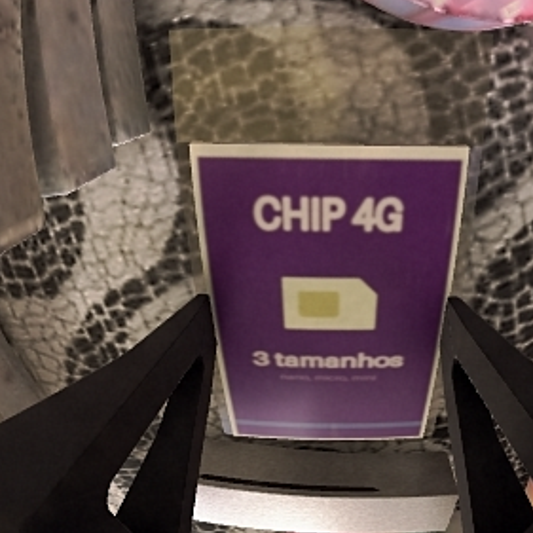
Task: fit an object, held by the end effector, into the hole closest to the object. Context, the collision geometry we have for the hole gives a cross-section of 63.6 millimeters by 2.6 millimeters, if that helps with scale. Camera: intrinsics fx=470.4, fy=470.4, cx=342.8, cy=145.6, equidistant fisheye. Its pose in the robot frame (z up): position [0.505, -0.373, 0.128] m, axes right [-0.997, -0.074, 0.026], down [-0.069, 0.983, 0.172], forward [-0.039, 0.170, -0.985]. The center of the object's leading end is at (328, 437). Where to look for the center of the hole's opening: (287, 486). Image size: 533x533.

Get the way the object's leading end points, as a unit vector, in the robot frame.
[-0.06, 0.99, -0.14]
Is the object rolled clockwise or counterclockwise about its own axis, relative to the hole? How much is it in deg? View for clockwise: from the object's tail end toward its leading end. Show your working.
Across its leading end, its midline runs from (229, 432) to (426, 434)
Matched to the hole, that would run from (229, 432) to (426, 434)
So it's rolled about 0°
Final answer: 0 deg
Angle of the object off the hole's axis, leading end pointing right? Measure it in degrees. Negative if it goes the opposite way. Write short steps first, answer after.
Leading end at (328, 437)
50 mm back along its center line: (328, 312)
If it were straight, that would be at (340, 297)
The difference has a component of 12.1 px left
At about 4.13 px/mm, that's 12.1 / 4.13 = 2.9 mm
Its tail end leans asin(2.9 / 50) = 3° that way, so its leading end points right
Final answer: 3
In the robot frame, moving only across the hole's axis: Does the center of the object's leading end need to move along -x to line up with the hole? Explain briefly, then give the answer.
Move right ≈ -12.0 mm, along [-1.00, 0.00, 0.00]
Move farther from the camera ≈ 3.4 mm, along [0.00, 0.00, -1.00]
x: -12.0 × -1.0 + 3.4 × 0.0 = 12.0 mm
Final answer: no
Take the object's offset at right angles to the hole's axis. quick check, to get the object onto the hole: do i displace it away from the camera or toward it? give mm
away from the camera, 3.4 mm
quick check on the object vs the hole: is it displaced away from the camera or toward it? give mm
toward the camera, 3.4 mm
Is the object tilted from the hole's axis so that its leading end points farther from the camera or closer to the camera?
farther
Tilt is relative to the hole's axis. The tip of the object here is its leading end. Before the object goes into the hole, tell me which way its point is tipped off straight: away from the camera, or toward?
Away
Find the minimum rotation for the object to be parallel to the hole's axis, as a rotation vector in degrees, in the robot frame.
[8, 0, -3]
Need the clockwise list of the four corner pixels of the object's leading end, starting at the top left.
(230, 430), (426, 432), (426, 436), (229, 434)
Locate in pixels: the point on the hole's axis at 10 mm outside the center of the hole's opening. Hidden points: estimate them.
(287, 468)
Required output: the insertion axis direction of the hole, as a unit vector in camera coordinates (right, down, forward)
[-0.07, 0.98, 0.17]
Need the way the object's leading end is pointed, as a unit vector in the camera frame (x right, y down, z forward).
[-0.02, 0.95, 0.31]
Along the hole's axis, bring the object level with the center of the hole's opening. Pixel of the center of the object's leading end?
(322, 495)
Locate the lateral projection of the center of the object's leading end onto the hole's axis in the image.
(288, 427)
